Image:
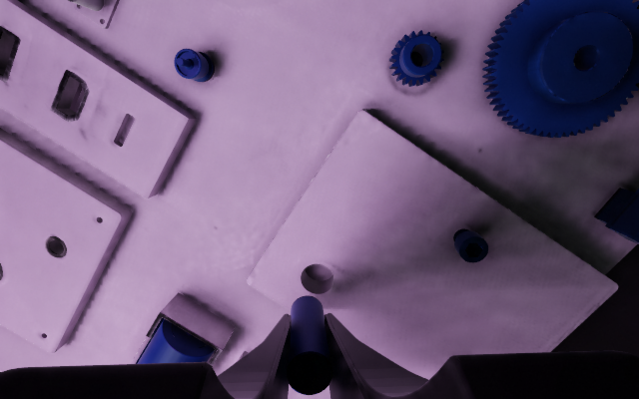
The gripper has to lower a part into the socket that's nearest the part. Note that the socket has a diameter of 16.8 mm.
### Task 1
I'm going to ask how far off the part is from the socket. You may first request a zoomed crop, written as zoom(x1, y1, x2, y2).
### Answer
zoom(200, 179, 420, 399)
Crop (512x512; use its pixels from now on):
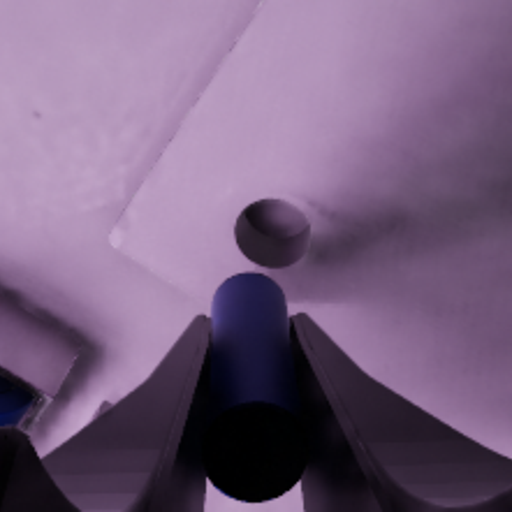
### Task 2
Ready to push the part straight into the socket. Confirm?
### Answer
Not yet. Tilt the part's tail end 6 degrees left and 11 degrees away from the camera, pivoting on its leading end. Shift the part 1.9 mm right and 9.2 mm toward the camera. Then slide it straight in.
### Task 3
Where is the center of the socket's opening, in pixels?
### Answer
(272, 233)
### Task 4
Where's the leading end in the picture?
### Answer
(248, 307)
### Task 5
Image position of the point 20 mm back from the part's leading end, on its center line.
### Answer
(251, 355)
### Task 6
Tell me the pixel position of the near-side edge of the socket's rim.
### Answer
(280, 199)
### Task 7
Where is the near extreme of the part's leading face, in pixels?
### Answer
(255, 271)
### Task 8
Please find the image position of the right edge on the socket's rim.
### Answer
(310, 241)
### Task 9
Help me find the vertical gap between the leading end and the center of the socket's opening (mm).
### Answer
15.2
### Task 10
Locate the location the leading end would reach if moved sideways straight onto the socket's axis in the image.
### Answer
(265, 270)
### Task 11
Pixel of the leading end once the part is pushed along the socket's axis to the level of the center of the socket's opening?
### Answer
(257, 268)
